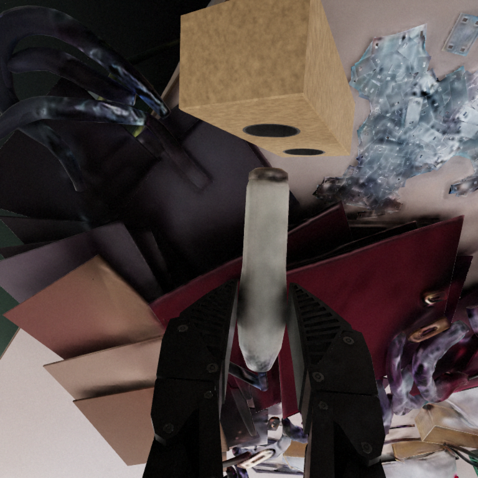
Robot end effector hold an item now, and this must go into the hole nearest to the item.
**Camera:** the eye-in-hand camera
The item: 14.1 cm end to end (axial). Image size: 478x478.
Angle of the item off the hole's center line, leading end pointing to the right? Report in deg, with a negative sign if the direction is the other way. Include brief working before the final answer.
Leading end at [268, 169]
50 mm back along its center line: [264, 252]
If it were straight, that would be at [263, 252]
The difference has a component of 1.1 px to the right
At about 1.64 px/mm, that's 1.1 / 1.64 = 0.7 mm
Its back end leans asin(0.7 / 50) = 1° that way, so its leading end points to the left
Answer: -1
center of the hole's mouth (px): [271, 131]
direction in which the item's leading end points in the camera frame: [0.04, -0.99, -0.12]
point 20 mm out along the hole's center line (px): [268, 168]
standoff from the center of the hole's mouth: 19.8 mm
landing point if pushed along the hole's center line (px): [271, 134]
